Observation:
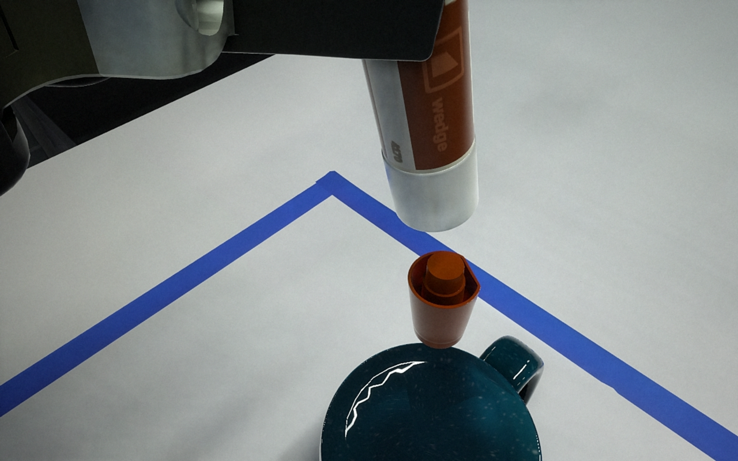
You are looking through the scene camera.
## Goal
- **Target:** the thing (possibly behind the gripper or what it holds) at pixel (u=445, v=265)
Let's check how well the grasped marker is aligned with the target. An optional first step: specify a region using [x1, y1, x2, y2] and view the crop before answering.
[300, 30, 570, 300]
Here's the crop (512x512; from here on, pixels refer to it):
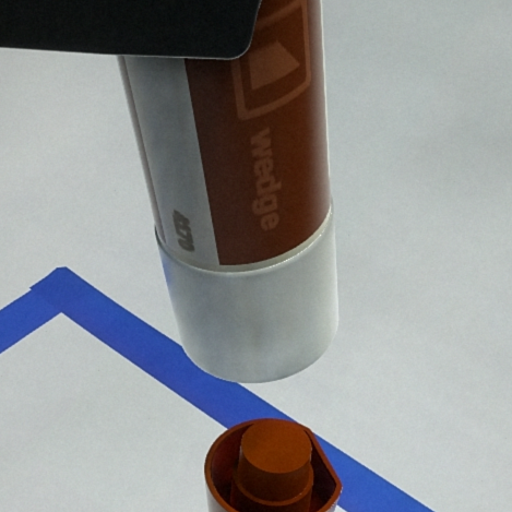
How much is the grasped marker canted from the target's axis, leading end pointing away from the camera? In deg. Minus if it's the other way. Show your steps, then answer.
If it were straight, the grasped marker would be seen about 47° from end-on
It's seen about 43° from end-on
Its rear end leans 47 - 43 = 4° closer to the camera, so its leading end points farther from the camera
=> 4
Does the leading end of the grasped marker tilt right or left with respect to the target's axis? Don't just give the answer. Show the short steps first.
Leading end at [257, 323]
30 mm back along its center line: [225, 93]
If it were straight, that would be at [277, 77]
The difference has a component of 49.7 px left
At about 11.29 px/mm, that's 49.7 / 11.29 = 4.4 mm
Its rear end leans asin(4.4 / 30) = 8° that way, so its leading end points right
=> Right
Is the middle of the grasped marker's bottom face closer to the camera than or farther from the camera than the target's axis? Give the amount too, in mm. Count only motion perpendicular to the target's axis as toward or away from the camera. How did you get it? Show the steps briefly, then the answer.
Leading end at [257, 323], target at [276, 445]
Gap along the axis ≈ 23.0 mm
Pushed straight on, it lands at [247, 452]
Its miss has a component of 10.3 px closer to the camera
Scale that way ≈ 5.91 px/mm
Offset = 10.3 / 5.91 = 1.7 mm
=> Closer, 1.7 mm
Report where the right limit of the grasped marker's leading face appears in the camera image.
[338, 322]
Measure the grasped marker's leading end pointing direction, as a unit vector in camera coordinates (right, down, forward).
[0.20, 0.63, 0.75]
